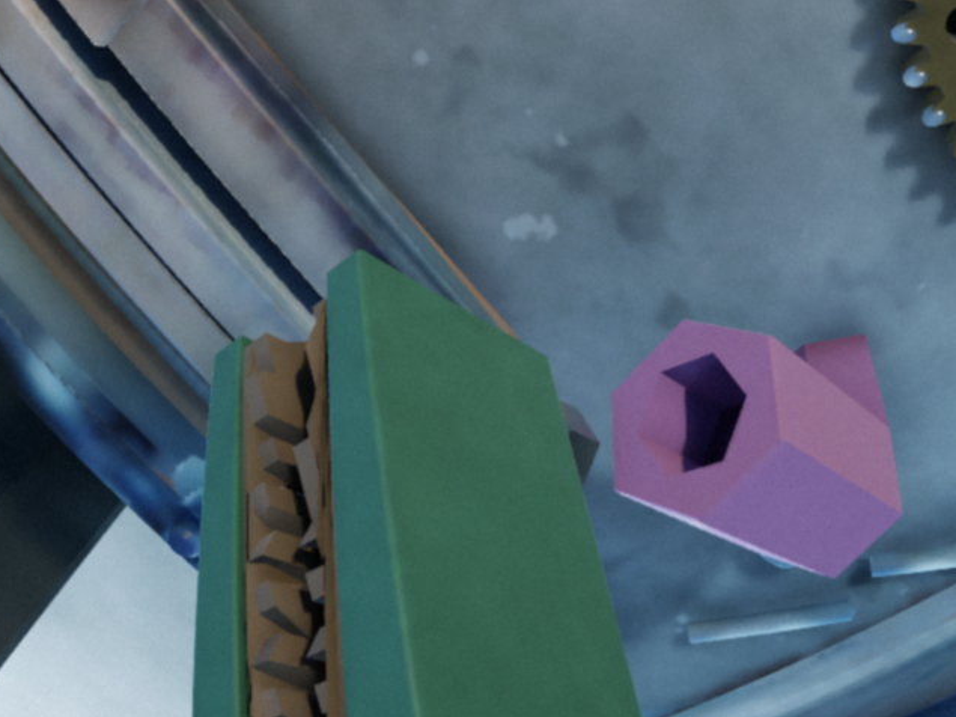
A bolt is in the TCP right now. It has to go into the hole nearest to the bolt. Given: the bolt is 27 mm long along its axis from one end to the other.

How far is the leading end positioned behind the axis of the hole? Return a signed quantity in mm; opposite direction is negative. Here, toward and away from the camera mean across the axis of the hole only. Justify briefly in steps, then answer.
Leading end at (558, 456), hole at (690, 414)
Gap along the axis ≈ 23.3 mm
Pushed straight in, it lands at (676, 510)
Its miss has a component of 32.7 px toward the viewer
Scale that way ≈ 6.25 px/mm
Offset = 32.7 / 6.25 = 5.2 mm
Final answer: -5.2
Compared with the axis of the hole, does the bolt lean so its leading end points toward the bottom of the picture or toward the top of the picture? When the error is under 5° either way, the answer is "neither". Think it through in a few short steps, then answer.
Leading end at (558, 456)
10 mm back along its center line: (496, 428)
If it were straight, that would be at (495, 427)
The difference has a component of 1.1 px toward the bottom of the picture
At about 9.88 px/mm, that's 1.1 / 9.88 = 0.1 mm
Its rear end leans asin(0.1 / 10) = 1° that way, so its leading end points toward the top of the picture
Final answer: neither
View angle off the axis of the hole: 38°
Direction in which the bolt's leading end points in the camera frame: [0.65, 0.46, 0.60]
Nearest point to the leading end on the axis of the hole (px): (578, 348)
